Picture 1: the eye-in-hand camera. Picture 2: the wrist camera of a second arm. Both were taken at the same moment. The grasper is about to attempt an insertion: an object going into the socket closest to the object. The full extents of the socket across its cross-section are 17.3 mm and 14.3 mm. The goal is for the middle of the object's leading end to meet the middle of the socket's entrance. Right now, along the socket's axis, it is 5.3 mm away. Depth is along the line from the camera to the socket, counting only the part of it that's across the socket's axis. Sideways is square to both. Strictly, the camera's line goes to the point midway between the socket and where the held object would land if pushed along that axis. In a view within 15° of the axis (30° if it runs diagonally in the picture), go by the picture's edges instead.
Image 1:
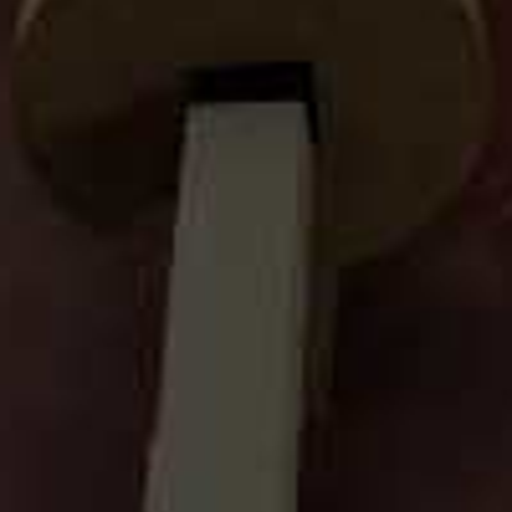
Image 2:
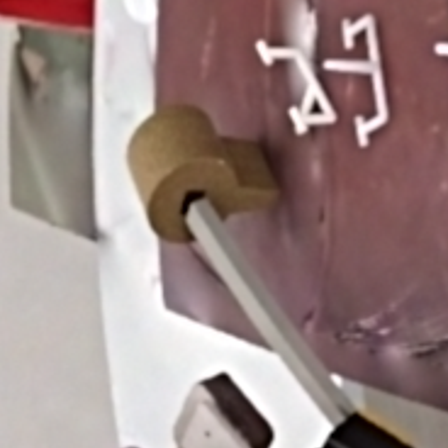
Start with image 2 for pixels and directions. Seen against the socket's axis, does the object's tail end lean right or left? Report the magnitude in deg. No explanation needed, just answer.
right, 9 degrees
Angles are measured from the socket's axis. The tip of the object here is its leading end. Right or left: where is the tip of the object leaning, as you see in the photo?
left
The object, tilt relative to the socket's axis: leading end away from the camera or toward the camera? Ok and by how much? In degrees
toward, 12 degrees
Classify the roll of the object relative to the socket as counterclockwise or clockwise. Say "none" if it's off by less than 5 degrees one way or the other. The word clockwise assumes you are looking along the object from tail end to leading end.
none
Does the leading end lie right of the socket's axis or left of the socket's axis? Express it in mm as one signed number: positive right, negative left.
0.0
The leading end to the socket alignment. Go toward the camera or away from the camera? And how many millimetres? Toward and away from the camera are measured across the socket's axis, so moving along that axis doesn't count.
away, 0.3 mm
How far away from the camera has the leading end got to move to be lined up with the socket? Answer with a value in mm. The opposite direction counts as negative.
0.3
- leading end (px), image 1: (251, 129)
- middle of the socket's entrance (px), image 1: (250, 107)
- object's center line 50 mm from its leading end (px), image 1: (227, 470)
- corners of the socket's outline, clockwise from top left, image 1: (178, 68), (312, 58), (319, 145), (190, 154)
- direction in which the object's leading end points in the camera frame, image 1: [0.02, -0.93, 0.38]
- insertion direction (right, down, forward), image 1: [-0.04, -0.80, 0.59]
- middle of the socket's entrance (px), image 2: (193, 202)
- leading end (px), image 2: (195, 209)
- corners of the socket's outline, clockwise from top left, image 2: (186, 190), (206, 190), (199, 213), (179, 214)
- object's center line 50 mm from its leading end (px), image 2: (242, 279)
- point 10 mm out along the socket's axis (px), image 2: (198, 215)
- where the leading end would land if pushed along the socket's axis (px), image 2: (192, 202)
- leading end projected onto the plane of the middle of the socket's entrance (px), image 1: (251, 106)
